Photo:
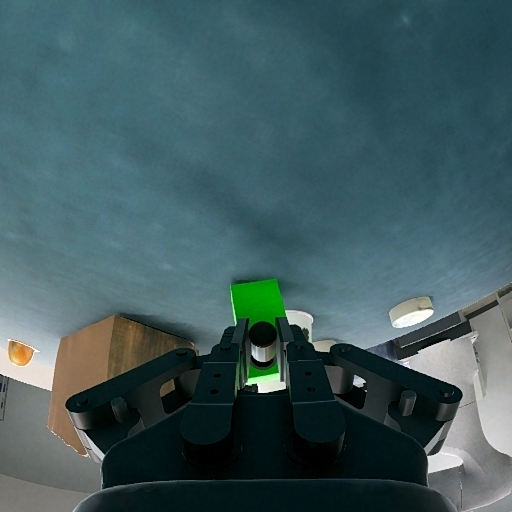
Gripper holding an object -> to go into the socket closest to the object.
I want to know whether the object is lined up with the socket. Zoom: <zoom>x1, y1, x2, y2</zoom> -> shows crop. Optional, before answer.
<zoom>210, 290, 310, 390</zoom>
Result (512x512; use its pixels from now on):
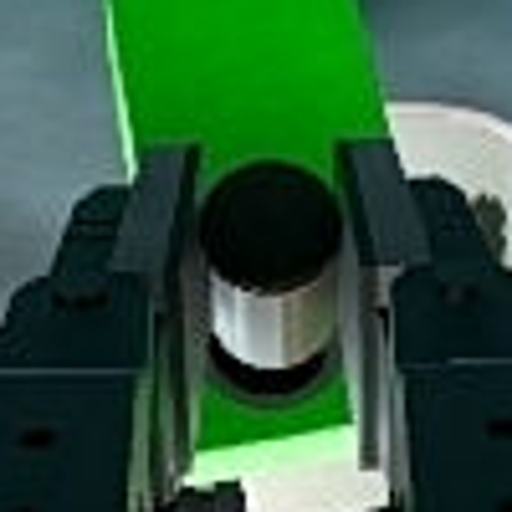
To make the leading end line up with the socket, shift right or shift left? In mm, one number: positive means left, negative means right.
-0.2
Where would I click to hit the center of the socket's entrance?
(269, 334)
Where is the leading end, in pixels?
(273, 308)
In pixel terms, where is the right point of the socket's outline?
(333, 334)
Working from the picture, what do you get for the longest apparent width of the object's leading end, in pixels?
127 px
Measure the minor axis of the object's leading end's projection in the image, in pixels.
120 px
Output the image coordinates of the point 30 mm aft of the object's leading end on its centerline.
(270, 235)
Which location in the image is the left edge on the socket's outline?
(205, 334)
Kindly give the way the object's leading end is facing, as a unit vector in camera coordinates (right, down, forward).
[0.03, 0.57, 0.82]
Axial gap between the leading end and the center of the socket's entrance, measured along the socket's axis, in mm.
Unclear when looking along the axis: roughly 8 to 27 mm. A side view would help.
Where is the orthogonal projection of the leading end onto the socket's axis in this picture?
(275, 314)
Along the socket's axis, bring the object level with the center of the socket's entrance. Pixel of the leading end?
(267, 328)
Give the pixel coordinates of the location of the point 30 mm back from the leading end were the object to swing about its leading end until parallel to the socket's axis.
(293, 235)
